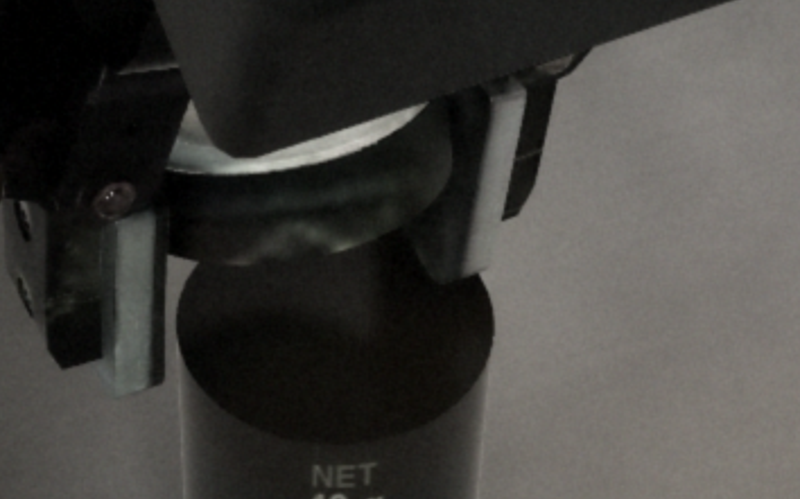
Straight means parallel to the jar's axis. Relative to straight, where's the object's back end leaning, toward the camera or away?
It's leaning away from the camera.

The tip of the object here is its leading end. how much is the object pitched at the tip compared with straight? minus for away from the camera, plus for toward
+16.9°

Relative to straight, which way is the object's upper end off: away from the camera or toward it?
Its upper end is off away from the camera.

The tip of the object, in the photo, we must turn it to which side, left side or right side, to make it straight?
left

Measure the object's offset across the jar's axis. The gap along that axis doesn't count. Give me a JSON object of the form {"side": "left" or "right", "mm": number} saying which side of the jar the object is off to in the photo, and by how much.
{"side": "left", "mm": 7}

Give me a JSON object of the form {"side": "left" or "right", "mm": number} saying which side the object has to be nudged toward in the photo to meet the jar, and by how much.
{"side": "right", "mm": 7}
